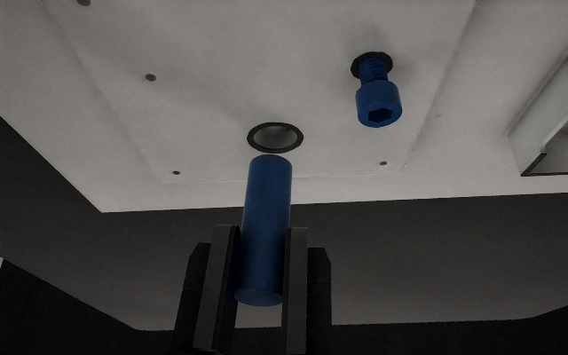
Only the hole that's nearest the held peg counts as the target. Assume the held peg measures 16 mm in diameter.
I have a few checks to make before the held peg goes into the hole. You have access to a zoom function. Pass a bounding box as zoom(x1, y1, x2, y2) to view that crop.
zoom(130, 80, 400, 350)
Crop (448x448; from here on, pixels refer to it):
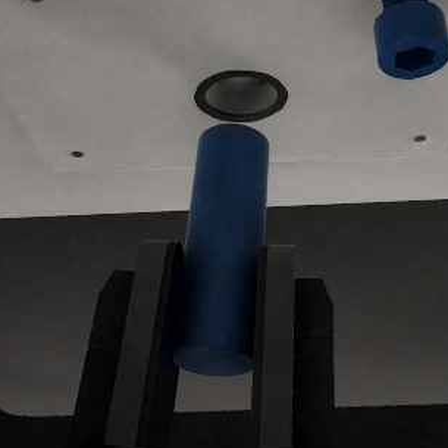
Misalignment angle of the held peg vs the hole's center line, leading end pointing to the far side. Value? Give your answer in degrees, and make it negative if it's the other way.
7
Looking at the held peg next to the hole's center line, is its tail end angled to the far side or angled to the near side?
Near side
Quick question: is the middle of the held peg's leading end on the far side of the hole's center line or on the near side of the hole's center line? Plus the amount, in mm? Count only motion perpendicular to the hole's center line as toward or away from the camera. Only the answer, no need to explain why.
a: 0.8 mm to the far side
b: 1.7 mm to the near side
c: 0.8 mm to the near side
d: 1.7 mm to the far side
b
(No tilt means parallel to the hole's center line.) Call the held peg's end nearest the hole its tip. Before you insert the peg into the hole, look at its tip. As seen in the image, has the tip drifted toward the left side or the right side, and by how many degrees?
The right side, 5 degrees
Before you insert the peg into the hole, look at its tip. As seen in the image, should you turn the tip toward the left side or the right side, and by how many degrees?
The left side, 5 degrees
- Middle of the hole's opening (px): (241,98)
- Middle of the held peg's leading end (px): (233,144)
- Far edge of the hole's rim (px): (241,117)
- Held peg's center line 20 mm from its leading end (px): (226,221)
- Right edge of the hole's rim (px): (278,97)
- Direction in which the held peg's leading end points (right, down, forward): [0.06, -0.81, 0.58]
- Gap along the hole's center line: 13.4 mm
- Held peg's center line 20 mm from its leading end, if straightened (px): (235,227)
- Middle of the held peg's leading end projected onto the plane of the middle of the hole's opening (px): (233,94)
